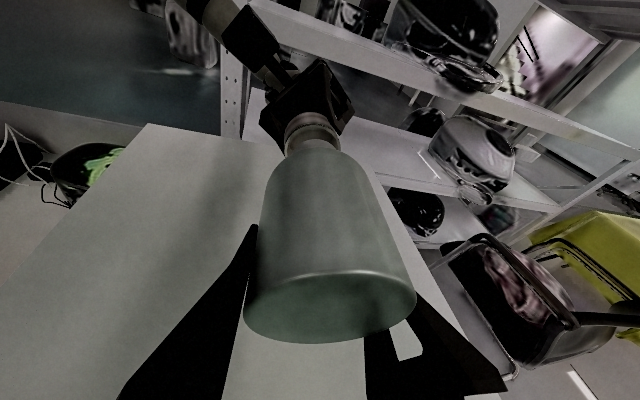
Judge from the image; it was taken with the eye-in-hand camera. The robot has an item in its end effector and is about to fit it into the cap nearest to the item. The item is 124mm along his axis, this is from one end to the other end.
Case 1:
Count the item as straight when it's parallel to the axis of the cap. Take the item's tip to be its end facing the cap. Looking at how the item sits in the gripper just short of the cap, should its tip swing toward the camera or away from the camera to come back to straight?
Its tip should swing 3° toward the camera.
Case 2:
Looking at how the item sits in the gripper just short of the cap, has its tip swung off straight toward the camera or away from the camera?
Its tip has swung 3° away from the camera.
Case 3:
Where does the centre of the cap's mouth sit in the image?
(313,152)
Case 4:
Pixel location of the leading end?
(314,162)
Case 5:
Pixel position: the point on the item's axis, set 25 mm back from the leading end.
(316,179)
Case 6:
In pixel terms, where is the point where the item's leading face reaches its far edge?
(318,181)
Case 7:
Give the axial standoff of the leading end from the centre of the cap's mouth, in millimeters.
16
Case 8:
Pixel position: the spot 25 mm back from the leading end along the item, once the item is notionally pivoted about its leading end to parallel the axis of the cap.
(318,180)
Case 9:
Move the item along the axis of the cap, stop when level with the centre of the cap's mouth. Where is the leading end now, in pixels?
(313,151)
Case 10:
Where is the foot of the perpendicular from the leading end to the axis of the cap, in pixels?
(314,162)
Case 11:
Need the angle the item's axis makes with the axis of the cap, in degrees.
4
